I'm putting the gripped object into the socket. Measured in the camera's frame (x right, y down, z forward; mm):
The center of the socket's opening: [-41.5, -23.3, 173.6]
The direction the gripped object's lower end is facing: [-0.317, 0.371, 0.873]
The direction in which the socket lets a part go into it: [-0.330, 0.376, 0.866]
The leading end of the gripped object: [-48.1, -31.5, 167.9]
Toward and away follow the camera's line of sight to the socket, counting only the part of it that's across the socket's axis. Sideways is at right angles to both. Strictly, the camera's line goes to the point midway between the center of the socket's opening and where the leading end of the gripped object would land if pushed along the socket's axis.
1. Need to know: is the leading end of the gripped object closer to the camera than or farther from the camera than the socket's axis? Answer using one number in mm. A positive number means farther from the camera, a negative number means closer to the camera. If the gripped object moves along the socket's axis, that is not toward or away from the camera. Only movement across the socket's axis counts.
5
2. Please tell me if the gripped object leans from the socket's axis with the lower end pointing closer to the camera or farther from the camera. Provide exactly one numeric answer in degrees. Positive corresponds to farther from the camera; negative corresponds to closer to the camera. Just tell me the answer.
0.4
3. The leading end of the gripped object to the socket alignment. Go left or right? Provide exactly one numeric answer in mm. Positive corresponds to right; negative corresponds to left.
9
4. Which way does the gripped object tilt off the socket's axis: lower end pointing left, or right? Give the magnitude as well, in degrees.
Right, 0.7°
